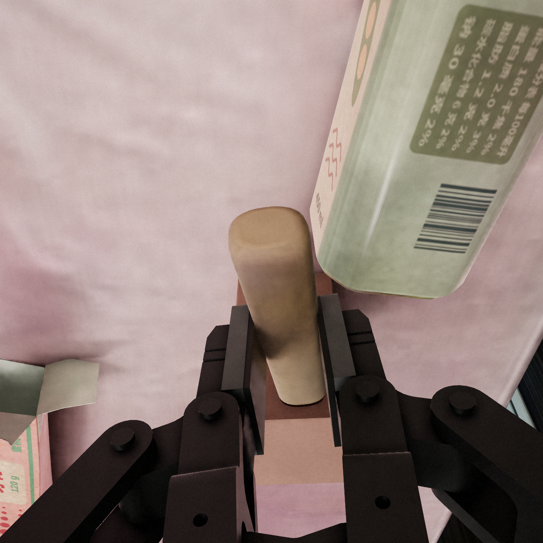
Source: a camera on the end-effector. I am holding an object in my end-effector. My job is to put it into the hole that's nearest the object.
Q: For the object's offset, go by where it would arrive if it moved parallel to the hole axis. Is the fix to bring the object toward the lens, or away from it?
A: Away from the lens, 11 mm.

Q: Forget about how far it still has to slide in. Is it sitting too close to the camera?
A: Yes

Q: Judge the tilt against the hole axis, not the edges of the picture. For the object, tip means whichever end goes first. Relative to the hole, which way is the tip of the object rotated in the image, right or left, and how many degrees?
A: Right, 2.8 degrees

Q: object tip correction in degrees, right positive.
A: -2.8

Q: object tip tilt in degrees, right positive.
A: 2.8

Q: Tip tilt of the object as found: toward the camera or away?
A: As found, the tip is tilted 17.2° away from the camera.

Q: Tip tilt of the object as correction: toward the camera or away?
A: As correction, the tip should be tilted 17.2° toward the camera.
